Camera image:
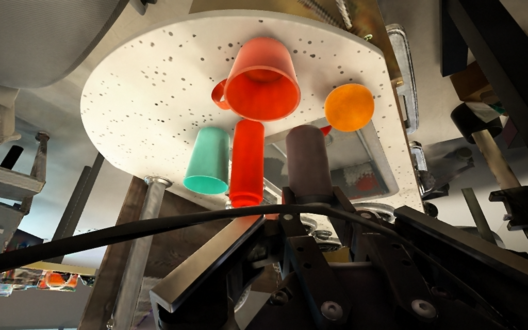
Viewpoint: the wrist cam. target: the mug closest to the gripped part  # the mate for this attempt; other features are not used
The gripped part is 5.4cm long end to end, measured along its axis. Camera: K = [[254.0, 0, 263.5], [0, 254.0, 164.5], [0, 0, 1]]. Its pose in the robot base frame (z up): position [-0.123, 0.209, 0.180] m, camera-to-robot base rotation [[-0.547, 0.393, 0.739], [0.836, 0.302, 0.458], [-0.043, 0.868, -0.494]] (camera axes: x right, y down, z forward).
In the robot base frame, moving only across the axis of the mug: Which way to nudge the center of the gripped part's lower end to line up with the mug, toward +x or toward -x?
+x
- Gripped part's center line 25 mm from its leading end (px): (307, 165)
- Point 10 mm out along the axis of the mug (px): (261, 107)
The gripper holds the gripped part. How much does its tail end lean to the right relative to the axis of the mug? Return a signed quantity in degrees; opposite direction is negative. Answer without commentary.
4
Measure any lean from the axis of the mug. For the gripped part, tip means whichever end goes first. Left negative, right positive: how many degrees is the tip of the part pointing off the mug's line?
-4°
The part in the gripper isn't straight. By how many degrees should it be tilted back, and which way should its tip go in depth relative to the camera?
6°, tip away from the camera
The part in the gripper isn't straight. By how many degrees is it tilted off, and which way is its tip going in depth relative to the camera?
6°, tip toward the camera
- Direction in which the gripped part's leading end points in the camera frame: [-0.04, -0.91, 0.41]
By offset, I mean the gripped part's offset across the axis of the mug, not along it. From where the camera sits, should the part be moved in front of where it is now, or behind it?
in front
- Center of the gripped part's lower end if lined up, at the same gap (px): (260, 127)
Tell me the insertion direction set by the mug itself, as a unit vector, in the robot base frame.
[0.00, 0.00, -1.00]
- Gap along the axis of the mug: 28.2 mm
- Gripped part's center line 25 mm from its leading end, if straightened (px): (305, 163)
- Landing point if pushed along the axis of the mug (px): (302, 103)
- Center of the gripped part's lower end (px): (303, 133)
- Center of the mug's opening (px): (262, 97)
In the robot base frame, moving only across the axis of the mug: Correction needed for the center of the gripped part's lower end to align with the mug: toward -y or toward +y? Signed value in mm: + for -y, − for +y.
29.0
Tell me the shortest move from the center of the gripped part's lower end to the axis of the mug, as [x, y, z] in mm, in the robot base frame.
[13.0, -29.0, 0.0]
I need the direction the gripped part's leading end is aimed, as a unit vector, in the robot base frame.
[-0.03, -0.12, -0.99]
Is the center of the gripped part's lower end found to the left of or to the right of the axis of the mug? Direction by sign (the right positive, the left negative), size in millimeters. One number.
31.0
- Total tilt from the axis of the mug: 7°
